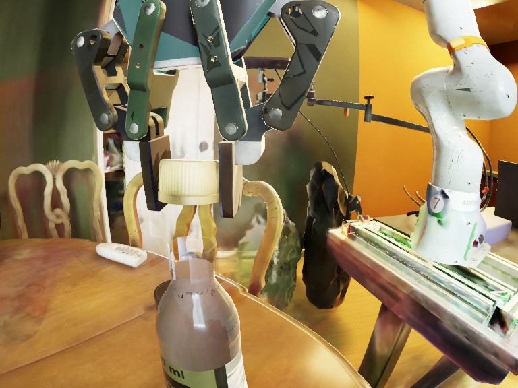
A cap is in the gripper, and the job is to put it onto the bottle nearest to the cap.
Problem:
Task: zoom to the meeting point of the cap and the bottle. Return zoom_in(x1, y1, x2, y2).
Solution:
zoom_in(110, 140, 280, 310)
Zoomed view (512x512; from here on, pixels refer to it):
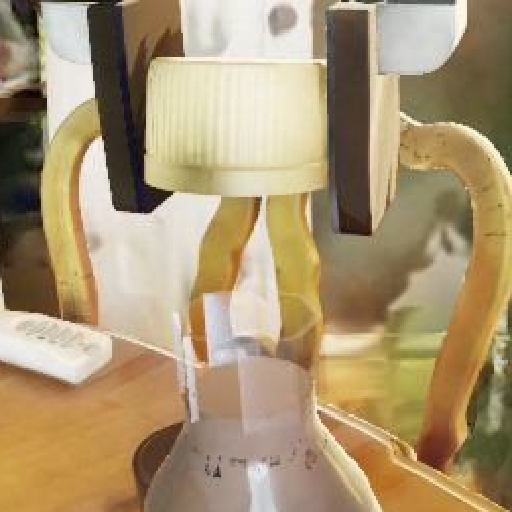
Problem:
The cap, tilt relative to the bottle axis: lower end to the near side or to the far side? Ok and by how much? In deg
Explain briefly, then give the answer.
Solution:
If it were straight, the cap would be seen about 76° from end-on
It's seen about 80° from end-on
Its upper end leans 80 - 76 = 4° to the far side, so its lower end points to the near side
Answer: near side, 4°
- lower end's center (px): (241, 177)
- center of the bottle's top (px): (247, 314)
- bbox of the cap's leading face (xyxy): [144, 162, 337, 196]
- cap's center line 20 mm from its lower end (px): (242, 59)
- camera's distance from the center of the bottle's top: 14.6 cm
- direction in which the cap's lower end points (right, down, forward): [-0.04, 0.99, 0.15]
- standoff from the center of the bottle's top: 25.4 mm
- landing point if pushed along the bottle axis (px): (246, 314)
